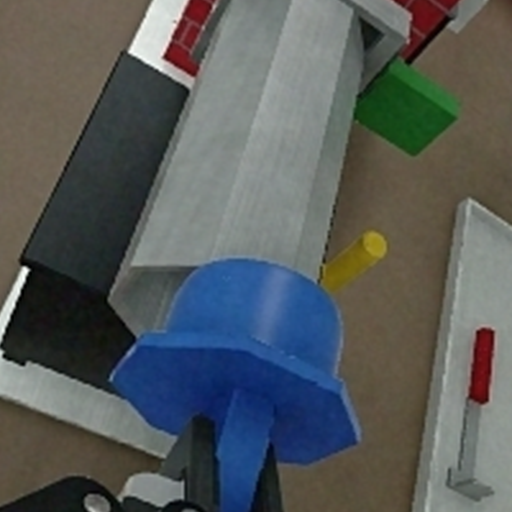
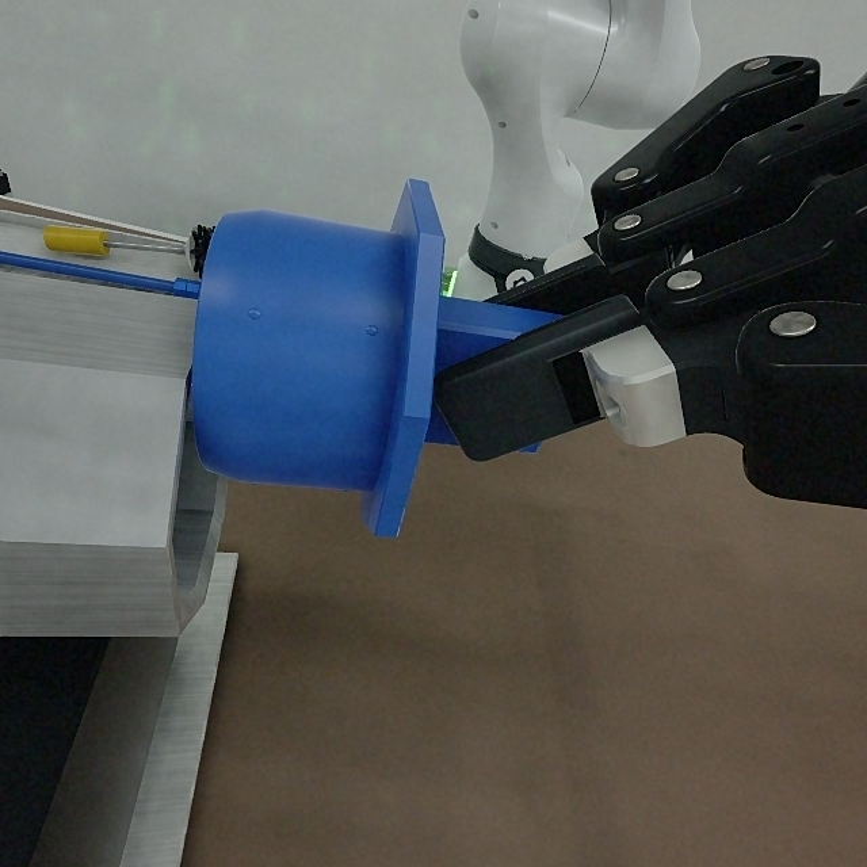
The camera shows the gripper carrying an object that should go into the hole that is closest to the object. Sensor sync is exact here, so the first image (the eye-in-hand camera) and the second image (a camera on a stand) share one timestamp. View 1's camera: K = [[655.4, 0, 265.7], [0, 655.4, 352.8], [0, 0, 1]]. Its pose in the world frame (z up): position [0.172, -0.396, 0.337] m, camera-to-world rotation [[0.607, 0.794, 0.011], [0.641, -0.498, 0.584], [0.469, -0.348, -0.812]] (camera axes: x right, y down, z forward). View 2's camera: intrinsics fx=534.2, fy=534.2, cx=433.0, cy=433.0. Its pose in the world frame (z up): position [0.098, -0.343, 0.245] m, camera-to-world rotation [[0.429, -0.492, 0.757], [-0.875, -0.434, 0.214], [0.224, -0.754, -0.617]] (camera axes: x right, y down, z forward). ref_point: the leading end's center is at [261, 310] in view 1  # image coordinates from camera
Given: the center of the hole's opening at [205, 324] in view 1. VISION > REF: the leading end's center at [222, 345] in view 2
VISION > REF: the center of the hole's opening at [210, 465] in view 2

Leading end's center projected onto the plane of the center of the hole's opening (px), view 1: [262, 306]
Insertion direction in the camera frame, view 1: [0.21, -0.85, 0.48]
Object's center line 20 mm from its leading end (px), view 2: [334, 359]
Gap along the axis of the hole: 1 mm
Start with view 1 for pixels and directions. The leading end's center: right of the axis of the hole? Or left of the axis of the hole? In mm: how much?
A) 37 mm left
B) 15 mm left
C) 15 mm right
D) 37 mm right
C
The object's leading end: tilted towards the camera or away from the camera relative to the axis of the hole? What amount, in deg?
1° away
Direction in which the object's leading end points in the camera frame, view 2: [-0.97, -0.10, -0.21]
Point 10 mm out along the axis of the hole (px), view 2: [264, 469]
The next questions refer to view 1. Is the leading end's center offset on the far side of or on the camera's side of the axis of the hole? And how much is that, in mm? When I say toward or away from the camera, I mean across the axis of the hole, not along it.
19 mm to the camera's side
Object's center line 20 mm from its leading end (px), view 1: [245, 370]
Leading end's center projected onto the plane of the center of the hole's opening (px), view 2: [215, 344]
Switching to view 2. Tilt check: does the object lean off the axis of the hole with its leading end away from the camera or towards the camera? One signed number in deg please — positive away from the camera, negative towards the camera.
+1
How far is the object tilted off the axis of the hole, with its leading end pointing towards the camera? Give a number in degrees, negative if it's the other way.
-1
